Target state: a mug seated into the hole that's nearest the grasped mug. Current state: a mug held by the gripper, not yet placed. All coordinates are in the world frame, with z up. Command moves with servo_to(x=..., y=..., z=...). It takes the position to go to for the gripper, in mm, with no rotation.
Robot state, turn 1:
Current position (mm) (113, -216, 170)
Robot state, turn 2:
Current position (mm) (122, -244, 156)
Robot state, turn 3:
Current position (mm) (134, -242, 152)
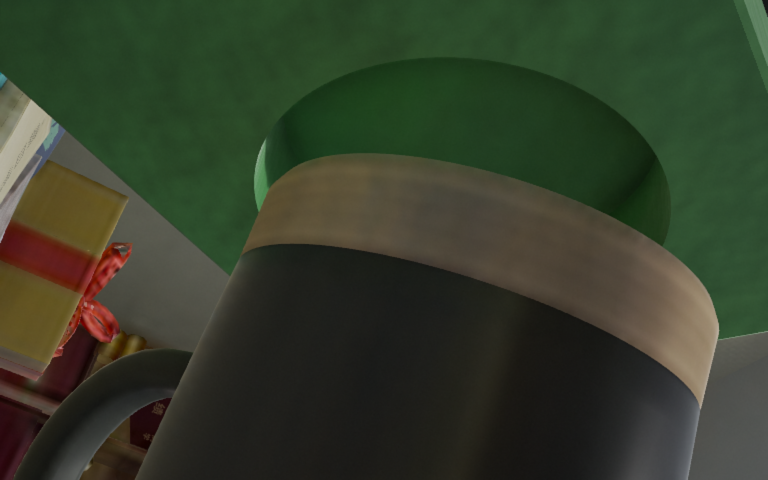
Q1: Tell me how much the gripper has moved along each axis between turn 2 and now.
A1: (12, 2, -4)
